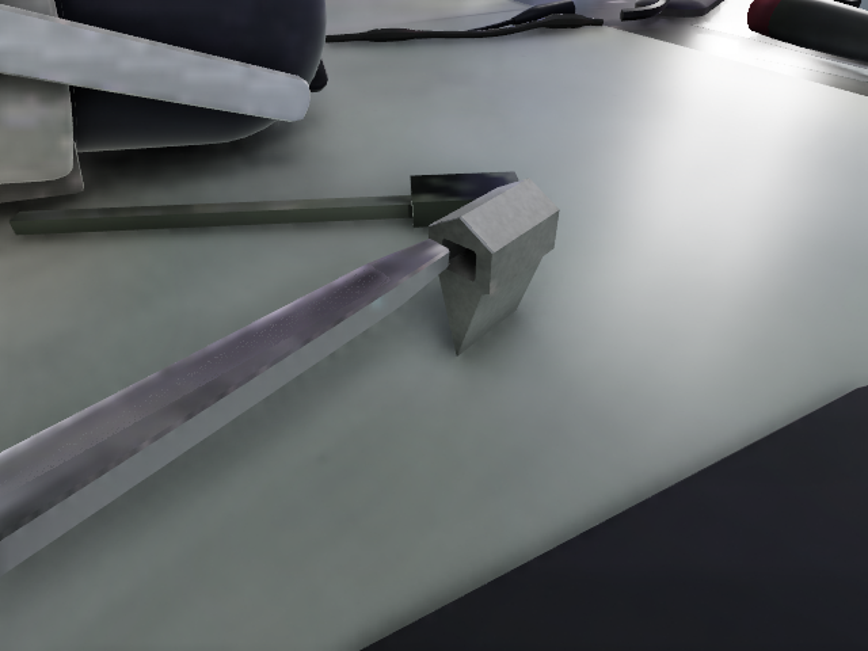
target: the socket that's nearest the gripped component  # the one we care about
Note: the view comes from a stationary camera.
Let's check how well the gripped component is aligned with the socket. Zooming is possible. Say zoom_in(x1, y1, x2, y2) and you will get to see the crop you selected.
zoom_in(320, 160, 490, 330)
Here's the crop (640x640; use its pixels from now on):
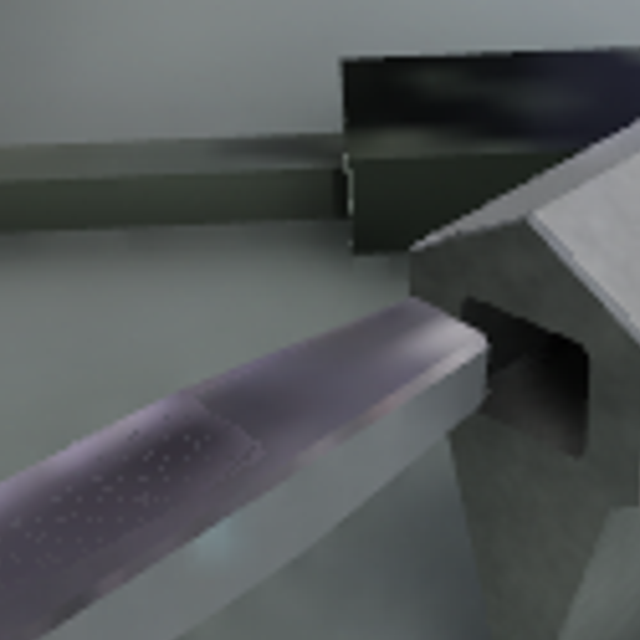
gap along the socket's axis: 5 mm
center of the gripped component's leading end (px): (445, 351)
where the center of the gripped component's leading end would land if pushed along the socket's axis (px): (503, 316)
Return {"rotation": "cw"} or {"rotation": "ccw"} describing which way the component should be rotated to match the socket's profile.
{"rotation": "ccw"}
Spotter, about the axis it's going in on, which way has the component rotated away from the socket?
Clockwise
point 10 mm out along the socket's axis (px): (403, 452)
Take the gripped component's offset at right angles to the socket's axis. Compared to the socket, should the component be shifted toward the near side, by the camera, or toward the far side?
Toward the far side, 1 mm.
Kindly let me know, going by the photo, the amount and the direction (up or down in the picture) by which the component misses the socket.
Up, 3 mm
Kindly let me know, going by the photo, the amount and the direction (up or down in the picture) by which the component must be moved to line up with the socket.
Down, 3 mm
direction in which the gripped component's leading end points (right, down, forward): [0.67, -0.47, 0.58]
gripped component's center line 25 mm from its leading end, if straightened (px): (97, 560)
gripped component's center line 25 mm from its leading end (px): (95, 558)
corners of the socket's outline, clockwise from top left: (460, 291), (590, 347), (585, 462), (460, 404)
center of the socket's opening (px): (523, 377)
